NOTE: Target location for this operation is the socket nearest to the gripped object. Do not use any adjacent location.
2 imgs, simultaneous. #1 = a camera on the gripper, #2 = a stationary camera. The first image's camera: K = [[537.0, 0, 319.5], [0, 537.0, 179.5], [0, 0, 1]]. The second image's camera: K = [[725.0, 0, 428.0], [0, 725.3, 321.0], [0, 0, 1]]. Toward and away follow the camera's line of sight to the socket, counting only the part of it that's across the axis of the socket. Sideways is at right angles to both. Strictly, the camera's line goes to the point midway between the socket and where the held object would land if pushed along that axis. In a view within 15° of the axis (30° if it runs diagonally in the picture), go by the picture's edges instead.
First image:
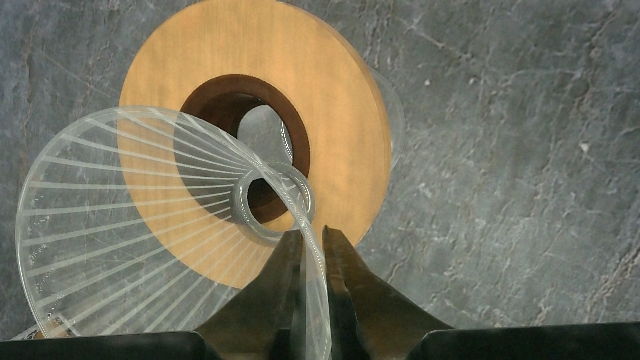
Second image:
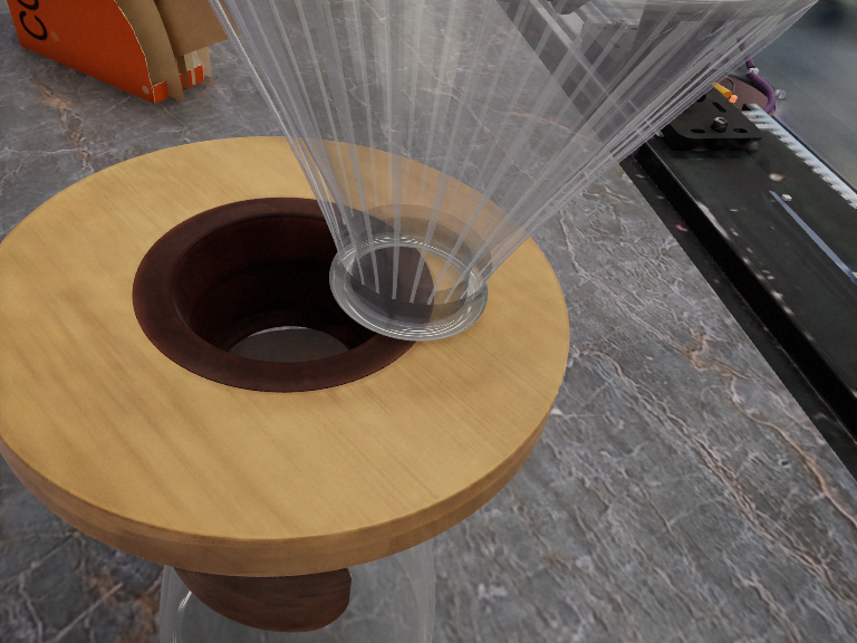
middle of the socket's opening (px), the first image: (238, 151)
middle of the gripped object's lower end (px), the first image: (276, 200)
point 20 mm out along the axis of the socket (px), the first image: (212, 161)
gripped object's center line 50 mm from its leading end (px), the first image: (213, 247)
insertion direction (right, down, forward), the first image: [0.34, -0.22, 0.92]
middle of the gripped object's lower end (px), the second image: (408, 286)
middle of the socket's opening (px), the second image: (288, 280)
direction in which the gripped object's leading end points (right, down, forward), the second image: [-0.16, 0.71, 0.68]
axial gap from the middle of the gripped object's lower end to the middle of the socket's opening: 1.3 mm
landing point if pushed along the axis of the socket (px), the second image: (407, 291)
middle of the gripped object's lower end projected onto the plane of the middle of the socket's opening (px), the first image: (278, 200)

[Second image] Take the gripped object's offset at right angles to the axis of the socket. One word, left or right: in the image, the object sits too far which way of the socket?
right

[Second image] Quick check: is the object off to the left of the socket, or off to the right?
It's off to the right.

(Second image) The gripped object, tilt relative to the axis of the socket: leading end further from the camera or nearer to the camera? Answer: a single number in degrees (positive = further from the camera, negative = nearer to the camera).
1

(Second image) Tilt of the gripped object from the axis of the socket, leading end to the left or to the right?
left

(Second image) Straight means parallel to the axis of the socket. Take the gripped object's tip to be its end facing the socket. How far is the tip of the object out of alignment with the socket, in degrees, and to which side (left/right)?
2 degrees, left
